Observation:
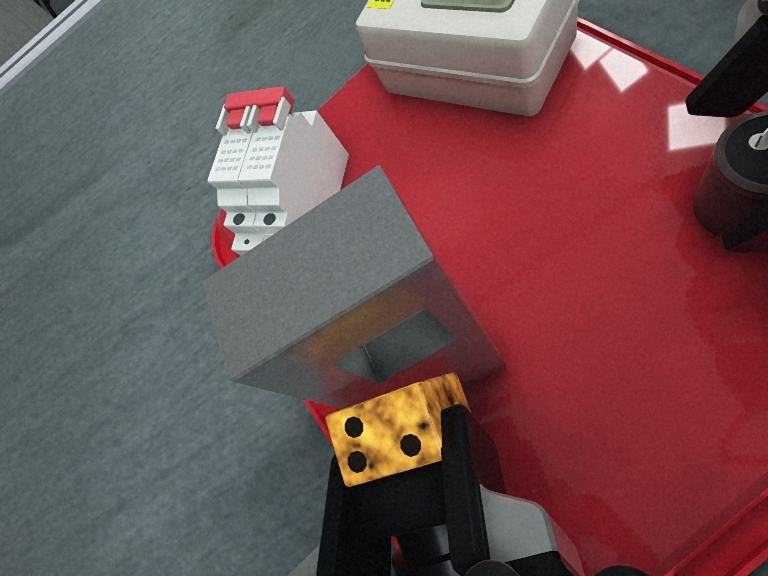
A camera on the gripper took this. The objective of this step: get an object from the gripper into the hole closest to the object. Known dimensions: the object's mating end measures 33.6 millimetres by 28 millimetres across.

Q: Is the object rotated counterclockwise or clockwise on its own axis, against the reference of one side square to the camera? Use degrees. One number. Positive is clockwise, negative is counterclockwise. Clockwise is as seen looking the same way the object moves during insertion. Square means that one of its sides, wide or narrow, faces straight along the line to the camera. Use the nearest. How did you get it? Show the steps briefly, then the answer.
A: Across its leading end, its midline runs from [353, 407] to [440, 375]
Square to the camera, that would run from [347, 408] to [442, 375]
So it's rolled about 24° counterclockwise
=> -24
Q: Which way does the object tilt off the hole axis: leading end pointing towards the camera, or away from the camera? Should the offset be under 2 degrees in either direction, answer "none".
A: Towards
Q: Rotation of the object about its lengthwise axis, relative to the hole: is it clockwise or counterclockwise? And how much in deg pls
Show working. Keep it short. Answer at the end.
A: Across its leading end, its midline runs from [353, 407] to [440, 375]
Matched to the hole, that would run from [350, 408] to [441, 375]
So it's rolled about 9° counterclockwise
=> Counterclockwise, 9 degrees
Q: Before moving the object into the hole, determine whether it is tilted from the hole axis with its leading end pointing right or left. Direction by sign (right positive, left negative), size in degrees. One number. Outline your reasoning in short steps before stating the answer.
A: Leading end at [394, 392]
30 mm back along its center line: [432, 502]
If it were straight, that would be at [444, 500]
The difference has a component of 13.2 px left
At about 3.94 px/mm, that's 13.2 / 3.94 = 3.4 mm
Its rear end leans asin(3.4 / 30) = 7° that way, so its leading end points right
=> 7
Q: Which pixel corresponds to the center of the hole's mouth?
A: [399, 350]
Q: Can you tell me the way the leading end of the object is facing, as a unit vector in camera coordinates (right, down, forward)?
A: [-0.32, -0.92, 0.24]
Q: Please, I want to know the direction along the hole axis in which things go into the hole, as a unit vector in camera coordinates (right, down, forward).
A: [-0.40, -0.79, 0.47]
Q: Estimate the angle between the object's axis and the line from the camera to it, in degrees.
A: 89 degrees
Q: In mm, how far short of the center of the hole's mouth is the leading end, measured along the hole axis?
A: 9.9 mm
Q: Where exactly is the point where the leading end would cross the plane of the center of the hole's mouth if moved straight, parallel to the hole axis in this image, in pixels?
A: [380, 361]
